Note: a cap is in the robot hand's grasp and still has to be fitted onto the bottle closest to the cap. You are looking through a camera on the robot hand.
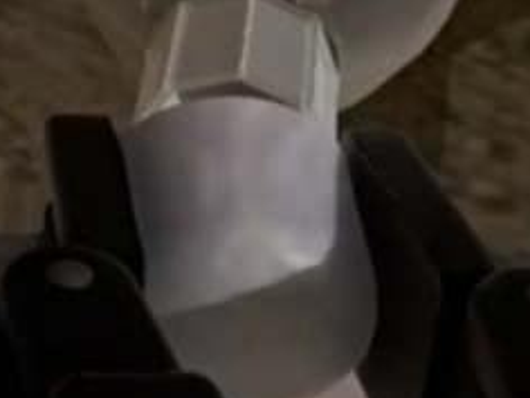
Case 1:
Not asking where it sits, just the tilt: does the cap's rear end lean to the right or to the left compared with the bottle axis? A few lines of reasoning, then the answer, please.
Leading end at (220, 190)
20 mm back along its center line: (243, 327)
If it were straight, that would be at (202, 314)
The difference has a component of 42.4 px to the right
At about 10.07 px/mm, that's 42.4 / 10.07 = 4.2 mm
Its rear end leans asin(4.2 / 20) = 12° that way, so its leading end points to the left
Answer: Right
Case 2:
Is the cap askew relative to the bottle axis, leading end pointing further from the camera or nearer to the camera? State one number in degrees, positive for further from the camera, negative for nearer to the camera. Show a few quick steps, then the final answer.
If it were straight, the cap would be seen about 40° from end-on
It's seen about 45° from end-on
Its rear end leans 45 - 40 = 5° further from the camera, so its leading end points nearer to the camera
Answer: -5
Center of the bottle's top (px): (229, 151)
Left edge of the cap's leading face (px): (91, 189)
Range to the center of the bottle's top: 17.7 cm
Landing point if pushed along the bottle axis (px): (225, 154)
